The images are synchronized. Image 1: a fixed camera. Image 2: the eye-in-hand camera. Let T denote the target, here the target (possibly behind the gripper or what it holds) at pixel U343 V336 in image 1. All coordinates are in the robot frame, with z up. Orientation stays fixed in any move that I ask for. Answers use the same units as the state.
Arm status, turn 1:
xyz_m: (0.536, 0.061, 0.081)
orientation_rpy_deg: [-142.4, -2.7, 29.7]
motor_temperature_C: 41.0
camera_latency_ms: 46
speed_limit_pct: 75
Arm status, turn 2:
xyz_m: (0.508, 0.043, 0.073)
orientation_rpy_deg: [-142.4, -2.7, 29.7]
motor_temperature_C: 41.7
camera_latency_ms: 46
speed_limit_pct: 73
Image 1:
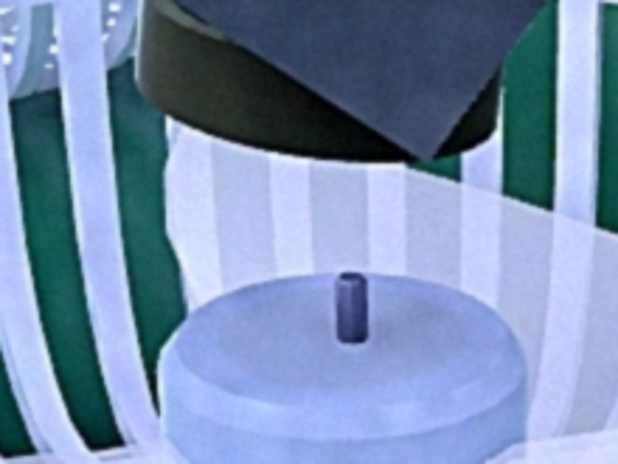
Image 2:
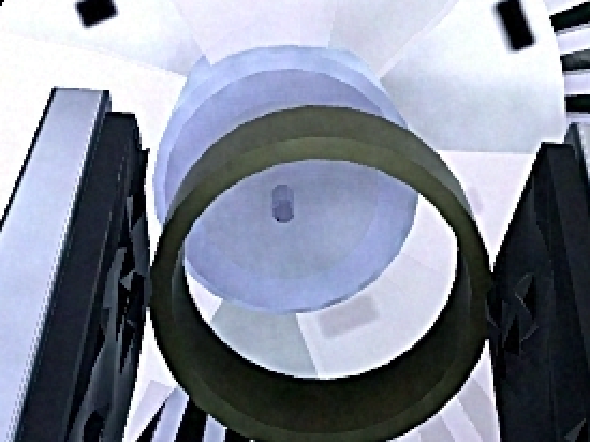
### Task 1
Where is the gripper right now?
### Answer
(0.508, 0.043, 0.073)
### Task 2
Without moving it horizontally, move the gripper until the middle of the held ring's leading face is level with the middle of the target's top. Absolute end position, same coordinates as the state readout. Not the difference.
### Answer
(0.508, 0.043, 0.053)
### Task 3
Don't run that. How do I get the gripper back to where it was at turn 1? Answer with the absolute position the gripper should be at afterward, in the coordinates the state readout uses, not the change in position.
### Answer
(0.536, 0.061, 0.081)
